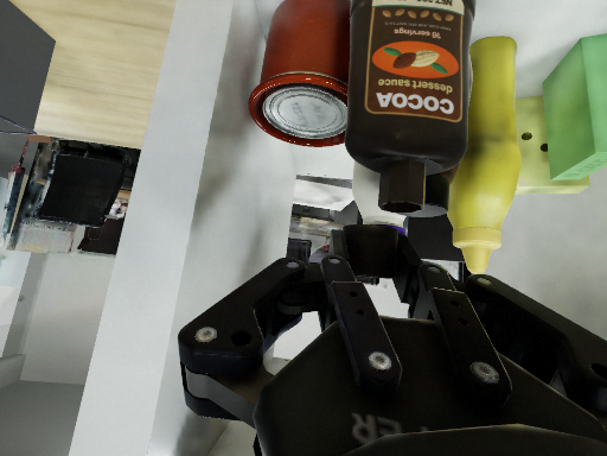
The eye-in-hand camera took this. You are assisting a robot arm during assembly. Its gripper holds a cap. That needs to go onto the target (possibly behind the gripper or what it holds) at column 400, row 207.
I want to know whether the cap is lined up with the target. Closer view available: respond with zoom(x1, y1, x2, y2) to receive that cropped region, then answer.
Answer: zoom(290, 150, 460, 320)
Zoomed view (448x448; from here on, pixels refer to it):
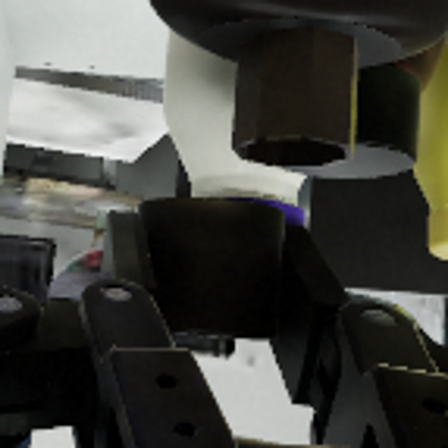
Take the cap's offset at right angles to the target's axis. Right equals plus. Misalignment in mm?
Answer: -15.8 mm
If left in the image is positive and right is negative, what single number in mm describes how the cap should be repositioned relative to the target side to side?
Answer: -15.8 mm
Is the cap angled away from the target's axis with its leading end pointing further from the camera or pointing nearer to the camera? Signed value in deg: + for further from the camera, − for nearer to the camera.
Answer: -4
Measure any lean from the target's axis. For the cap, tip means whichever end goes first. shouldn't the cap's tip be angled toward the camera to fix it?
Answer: no
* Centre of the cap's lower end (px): (210, 207)
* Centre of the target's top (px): (291, 153)
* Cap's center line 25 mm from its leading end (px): (202, 326)
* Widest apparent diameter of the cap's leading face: 147 px
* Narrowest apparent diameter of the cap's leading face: 19 px
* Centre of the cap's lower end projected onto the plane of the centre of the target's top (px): (214, 147)
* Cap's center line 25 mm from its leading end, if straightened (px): (201, 326)
